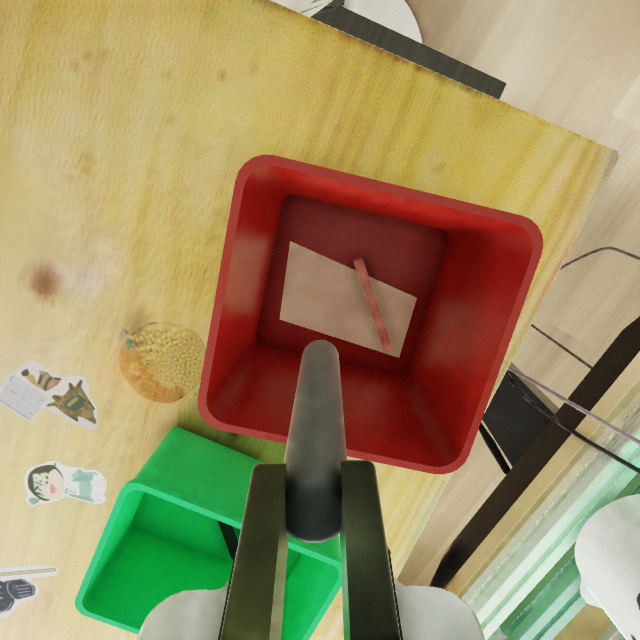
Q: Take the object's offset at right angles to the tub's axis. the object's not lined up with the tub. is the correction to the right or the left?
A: to the right
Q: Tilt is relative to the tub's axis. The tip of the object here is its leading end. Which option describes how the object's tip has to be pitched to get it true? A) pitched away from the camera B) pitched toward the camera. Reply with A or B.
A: B
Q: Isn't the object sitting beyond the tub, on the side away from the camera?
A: Yes
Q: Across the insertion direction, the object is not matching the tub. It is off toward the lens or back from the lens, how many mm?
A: Back from the lens, 6 mm.
